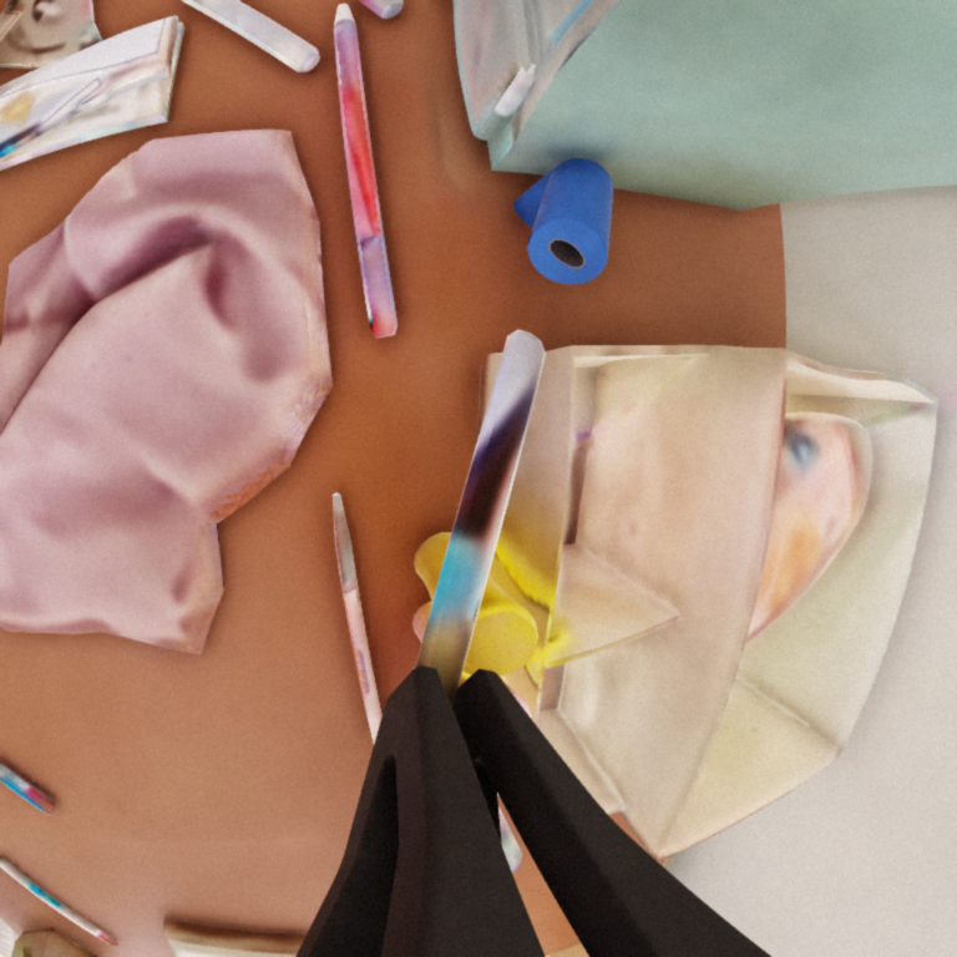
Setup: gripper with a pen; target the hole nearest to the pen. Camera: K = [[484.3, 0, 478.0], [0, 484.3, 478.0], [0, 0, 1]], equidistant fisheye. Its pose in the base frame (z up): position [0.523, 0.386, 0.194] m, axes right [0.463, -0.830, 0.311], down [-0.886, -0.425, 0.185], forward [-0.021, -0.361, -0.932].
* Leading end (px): (529, 336)
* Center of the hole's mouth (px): (567, 253)
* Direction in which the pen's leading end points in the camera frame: [0.26, -0.94, 0.22]
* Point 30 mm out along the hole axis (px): (550, 332)
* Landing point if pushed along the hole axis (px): (551, 248)
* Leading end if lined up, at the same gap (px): (548, 343)
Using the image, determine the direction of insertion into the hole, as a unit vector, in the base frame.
[0.86, 0.00, -0.51]
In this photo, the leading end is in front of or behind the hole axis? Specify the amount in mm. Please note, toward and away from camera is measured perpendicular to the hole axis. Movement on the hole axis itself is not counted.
0.5 mm in front
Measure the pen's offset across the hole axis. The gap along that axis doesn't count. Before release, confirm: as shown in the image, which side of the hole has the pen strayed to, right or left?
Left
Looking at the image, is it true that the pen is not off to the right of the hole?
Yes
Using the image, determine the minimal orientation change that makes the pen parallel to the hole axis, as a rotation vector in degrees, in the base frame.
[-3, 13, -5]
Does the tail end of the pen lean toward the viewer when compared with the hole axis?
No
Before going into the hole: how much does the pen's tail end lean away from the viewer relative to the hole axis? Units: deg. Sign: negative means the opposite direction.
15
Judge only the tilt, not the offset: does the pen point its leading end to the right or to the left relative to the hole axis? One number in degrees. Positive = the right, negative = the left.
0
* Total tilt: 15°
